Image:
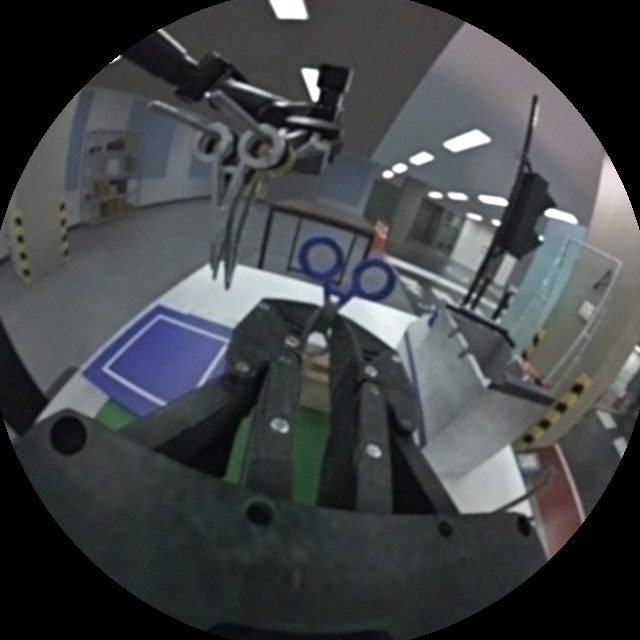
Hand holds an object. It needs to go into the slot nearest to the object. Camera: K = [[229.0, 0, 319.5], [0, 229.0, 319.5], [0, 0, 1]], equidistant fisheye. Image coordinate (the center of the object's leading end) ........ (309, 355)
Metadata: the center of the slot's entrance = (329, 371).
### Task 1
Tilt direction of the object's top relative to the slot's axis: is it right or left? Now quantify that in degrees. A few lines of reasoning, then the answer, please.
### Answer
Leading end at (309, 355)
50 mm back along its center line: (336, 295)
If it were straight, that would be at (328, 295)
The difference has a component of 7.0 px right
At about 1.63 px/mm, that's 7.0 / 1.63 = 4.3 mm
Its top leans asin(4.3 / 50) = 5° that way, so its leading end points left
Final answer: 5° right
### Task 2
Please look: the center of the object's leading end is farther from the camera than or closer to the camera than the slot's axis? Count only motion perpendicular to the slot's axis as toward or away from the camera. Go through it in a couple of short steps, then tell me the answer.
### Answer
Leading end at (309, 355), slot at (329, 371)
Gap along the axis ≈ 3.7 mm
Pushed straight in, it lands at (308, 359)
Its miss has a component of 4.0 px farther from the camera
Scale that way ≈ 0.92 px/mm
Offset = 4.0 / 0.92 = 4.3 mm
Final answer: farther
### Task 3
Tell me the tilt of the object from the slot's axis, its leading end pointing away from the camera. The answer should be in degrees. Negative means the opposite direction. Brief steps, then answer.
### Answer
If it were straight, the object would be seen about 49° from end-on
It's seen about 53° from end-on
Its top leans 53 - 49 = 4° farther from the camera, so its leading end points closer to the camera
Final answer: -4
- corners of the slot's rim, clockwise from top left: (312, 362), (348, 372), (347, 380), (310, 370)
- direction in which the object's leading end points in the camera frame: [-0.36, 0.81, 0.46]
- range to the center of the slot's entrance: 16.6 cm
